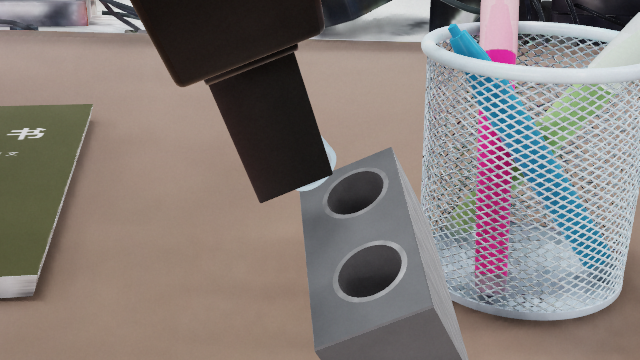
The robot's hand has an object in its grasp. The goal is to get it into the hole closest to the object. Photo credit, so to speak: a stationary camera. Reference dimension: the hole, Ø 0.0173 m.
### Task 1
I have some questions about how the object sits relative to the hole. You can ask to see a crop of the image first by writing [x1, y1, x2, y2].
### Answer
[260, 100, 420, 260]
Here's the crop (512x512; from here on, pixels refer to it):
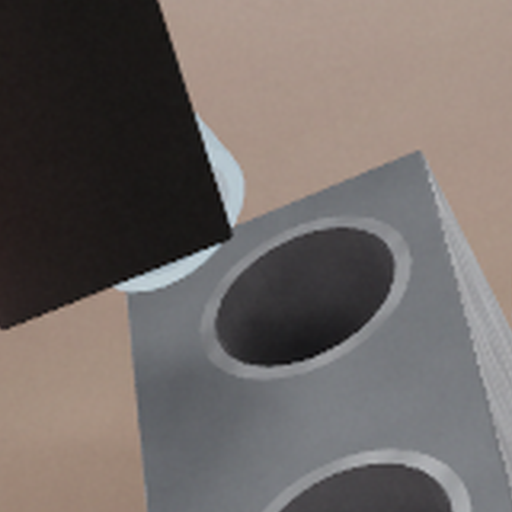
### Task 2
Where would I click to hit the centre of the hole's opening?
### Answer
(304, 295)
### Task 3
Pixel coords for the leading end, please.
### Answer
(167, 218)
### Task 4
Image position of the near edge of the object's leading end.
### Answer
(196, 268)
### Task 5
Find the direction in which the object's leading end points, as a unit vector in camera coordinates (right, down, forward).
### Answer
[0.52, 0.58, 0.63]
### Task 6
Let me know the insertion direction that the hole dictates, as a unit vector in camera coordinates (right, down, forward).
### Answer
[0.41, 0.71, 0.57]
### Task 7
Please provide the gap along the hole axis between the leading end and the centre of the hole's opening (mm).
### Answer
13.7 mm
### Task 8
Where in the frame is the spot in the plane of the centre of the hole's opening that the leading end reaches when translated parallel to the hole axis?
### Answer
(231, 328)
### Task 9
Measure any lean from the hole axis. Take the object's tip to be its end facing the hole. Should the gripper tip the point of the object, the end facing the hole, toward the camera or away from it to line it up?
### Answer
Toward the camera
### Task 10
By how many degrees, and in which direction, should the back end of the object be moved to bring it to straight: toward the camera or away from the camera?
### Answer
5.3°, away from the camera
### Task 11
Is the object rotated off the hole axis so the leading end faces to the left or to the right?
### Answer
Right
